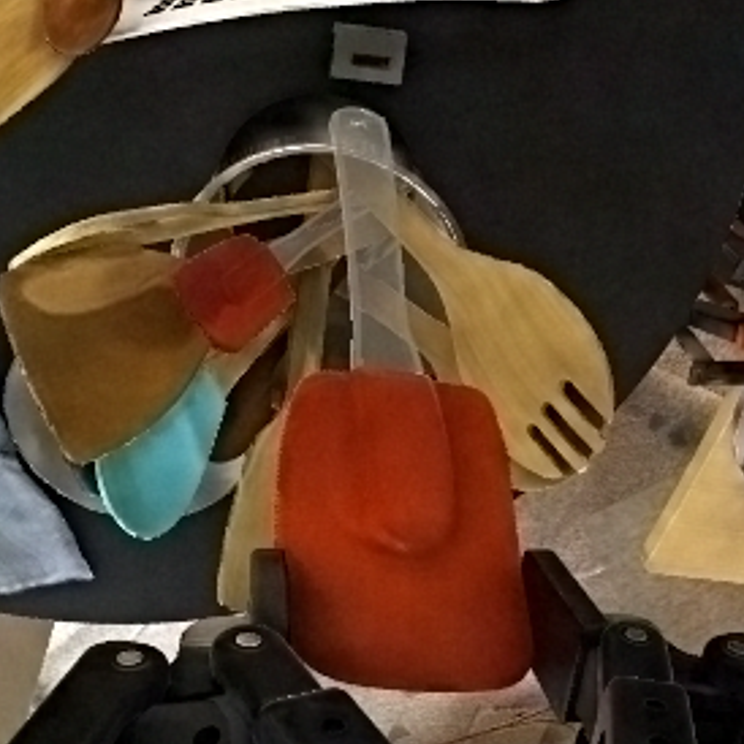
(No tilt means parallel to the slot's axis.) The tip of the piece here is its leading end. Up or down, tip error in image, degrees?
Up 12°
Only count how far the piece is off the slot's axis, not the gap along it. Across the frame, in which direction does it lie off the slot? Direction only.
left
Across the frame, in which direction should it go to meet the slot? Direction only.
right
